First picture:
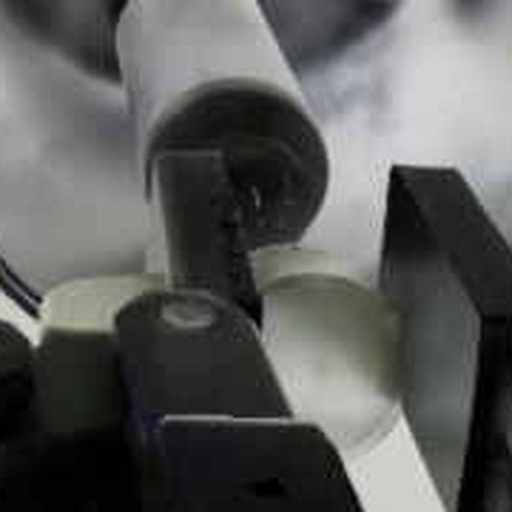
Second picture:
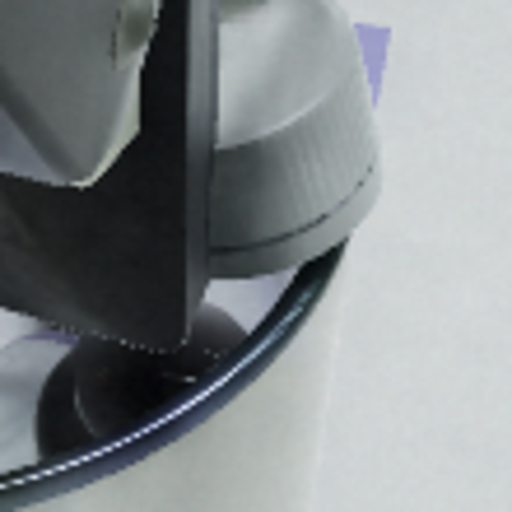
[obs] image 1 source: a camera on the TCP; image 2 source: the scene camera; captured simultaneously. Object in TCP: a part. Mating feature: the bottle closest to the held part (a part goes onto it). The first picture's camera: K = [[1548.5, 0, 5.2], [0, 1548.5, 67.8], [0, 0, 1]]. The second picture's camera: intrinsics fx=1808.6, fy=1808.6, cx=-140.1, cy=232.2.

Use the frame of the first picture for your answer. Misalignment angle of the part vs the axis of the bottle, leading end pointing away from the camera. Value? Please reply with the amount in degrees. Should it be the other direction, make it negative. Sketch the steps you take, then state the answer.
Leading end at x=290, y=338
10 mm back along its center line: x=306, y=363
If it were straight, that would be at x=306, y=386
The difference has a component of 20.3 px closer to the camera
At about 8.28 px/mm, that's 20.3 / 8.28 = 2.5 mm
Its tail end leans asin(2.5 / 10) = 14° that way, so its leading end points farther from the camera
Answer: 14

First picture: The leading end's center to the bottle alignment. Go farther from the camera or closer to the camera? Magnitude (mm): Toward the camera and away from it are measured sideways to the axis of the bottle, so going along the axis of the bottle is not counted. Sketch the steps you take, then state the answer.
The first picture: leading end at x=290, y=338, bottle at x=247, y=208
The second picture: leading end at x=246, y=185, bottle at x=164, y=359
Let g be the gap along the axis, d the offset away from the first picture's camera, and s the offset to the right in the first picture
s ≈ -0.1 mm
In the first picture it looks 15.1 mm out along the axis: 0.44 g + 0.9 d = 15.1
In the second picture it looks 14.2 mm out along the axis: 0.62 g + 0.07 d + 0.78 s = 14.2
Solving: g = 22.4 mm, d = 5.8 mm
Answer: 5.8 mm closer
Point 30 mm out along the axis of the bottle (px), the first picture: x=287, y=328
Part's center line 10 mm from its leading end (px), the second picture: x=221, y=91
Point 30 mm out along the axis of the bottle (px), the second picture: x=175, y=117
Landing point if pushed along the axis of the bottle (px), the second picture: x=231, y=359
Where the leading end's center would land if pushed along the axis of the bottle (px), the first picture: x=260, y=248
